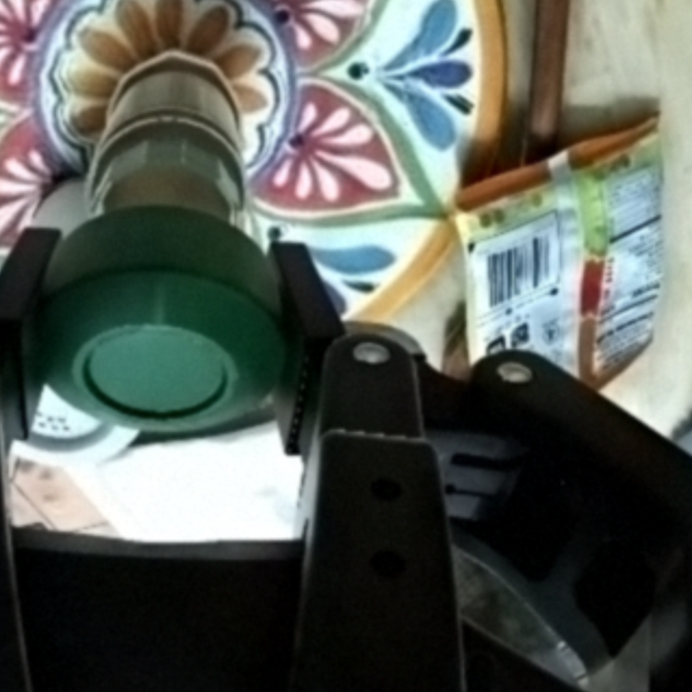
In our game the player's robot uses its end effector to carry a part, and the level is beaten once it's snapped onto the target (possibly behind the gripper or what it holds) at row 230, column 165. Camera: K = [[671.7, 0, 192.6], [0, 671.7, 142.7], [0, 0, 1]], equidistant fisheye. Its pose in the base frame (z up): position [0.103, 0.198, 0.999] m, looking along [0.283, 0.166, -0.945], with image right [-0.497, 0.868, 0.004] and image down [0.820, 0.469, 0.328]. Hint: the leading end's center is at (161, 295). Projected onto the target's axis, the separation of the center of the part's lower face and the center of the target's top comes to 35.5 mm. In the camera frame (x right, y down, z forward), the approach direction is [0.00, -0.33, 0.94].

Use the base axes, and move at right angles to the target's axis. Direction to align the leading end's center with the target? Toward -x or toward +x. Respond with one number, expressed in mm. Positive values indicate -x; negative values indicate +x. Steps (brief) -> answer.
Move to the right ≈ -0.1 mm, along [-0.42, 0.91, 0.00]
Move away from the viewer ≈ 5.3 mm, along [0.91, 0.42, 0.00]
x: -0.1 × -0.42 + 5.3 × 0.91 = 4.9 mm
Final answer: -4.9

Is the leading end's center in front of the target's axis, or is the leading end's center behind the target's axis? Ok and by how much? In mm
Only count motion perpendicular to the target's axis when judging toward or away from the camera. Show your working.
Leading end at (161, 295), target at (165, 230)
Gap along the axis ≈ 35.5 mm
Pushed straight on, it lands at (167, 209)
Its miss has a component of 21.6 px toward the viewer
Scale that way ≈ 4.05 px/mm
Offset = 21.6 / 4.05 = 5.3 mm
Final answer: in front, 5.3 mm

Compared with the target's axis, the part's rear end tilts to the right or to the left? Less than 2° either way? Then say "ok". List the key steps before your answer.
Leading end at (161, 295)
10 mm back along its center line: (158, 338)
If it were straight, that would be at (159, 327)
The difference has a component of 0.1 px to the left
At about 6.23 px/mm, that's 0.1 / 6.23 = 0.0 mm
Its rear end leans asin(0.0 / 10) = 0° that way
Final answer: ok

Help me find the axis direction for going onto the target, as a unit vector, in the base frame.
[0.00, 0.00, -1.00]

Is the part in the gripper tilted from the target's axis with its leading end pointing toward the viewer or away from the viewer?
toward

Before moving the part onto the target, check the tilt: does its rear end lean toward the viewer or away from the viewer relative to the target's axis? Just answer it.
away

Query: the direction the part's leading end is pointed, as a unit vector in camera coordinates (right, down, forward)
[0.02, -0.53, 0.85]

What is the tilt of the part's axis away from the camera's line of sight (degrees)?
45°

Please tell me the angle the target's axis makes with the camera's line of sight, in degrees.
27°
